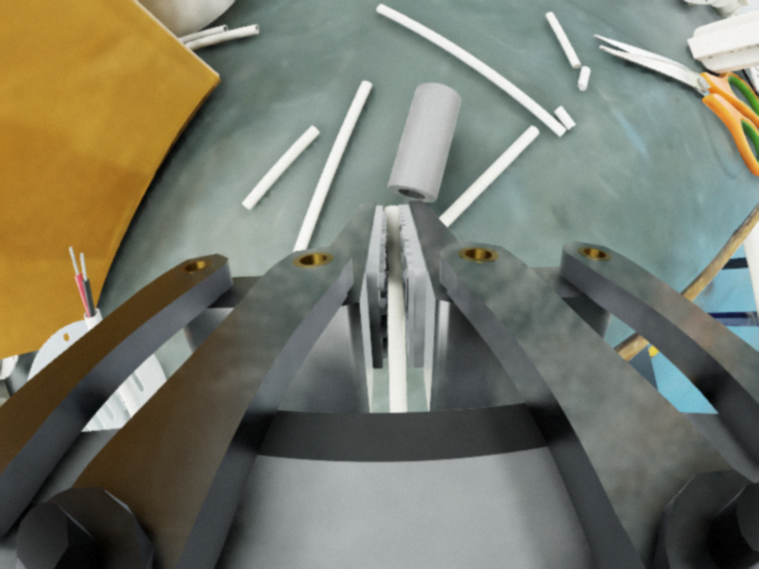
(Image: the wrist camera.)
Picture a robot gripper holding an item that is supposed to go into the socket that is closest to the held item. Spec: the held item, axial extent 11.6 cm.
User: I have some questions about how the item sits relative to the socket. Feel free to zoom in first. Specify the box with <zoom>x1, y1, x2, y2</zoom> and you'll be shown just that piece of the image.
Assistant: <zoom>300, 150, 480, 330</zoom>
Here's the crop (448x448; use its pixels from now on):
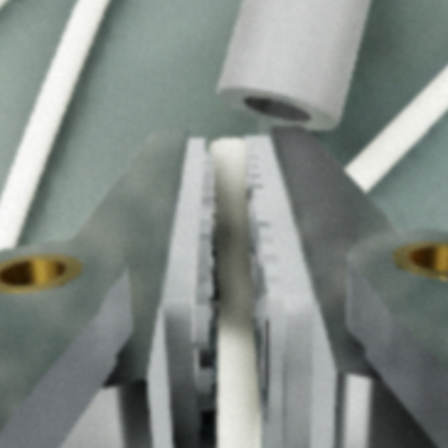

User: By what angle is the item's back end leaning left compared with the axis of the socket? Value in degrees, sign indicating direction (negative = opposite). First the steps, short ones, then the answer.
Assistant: Leading end at (229, 144)
30 mm back along its center line: (237, 368)
If it were straight, that would be at (169, 360)
The difference has a component of 66.5 px right
At about 7.66 px/mm, that's 66.5 / 7.66 = 8.7 mm
Its back end leans asin(8.7 / 30) = 17° that way, so its leading end points left
Answer: -17

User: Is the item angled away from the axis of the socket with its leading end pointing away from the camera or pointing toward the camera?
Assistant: Away

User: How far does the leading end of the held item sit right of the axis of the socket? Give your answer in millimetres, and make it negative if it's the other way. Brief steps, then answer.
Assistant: Leading end at (229, 144), socket at (277, 109)
Gap along the axis ≈ 6.9 mm
Pushed straight in, it lands at (242, 96)
Its miss has a component of 36.5 px left
Scale that way ≈ 7.35 px/mm
Offset = 36.5 / 7.35 = 5.0 mm
Answer: -5.0

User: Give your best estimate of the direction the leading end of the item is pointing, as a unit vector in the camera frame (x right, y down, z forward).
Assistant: [-0.03, -0.99, 0.11]
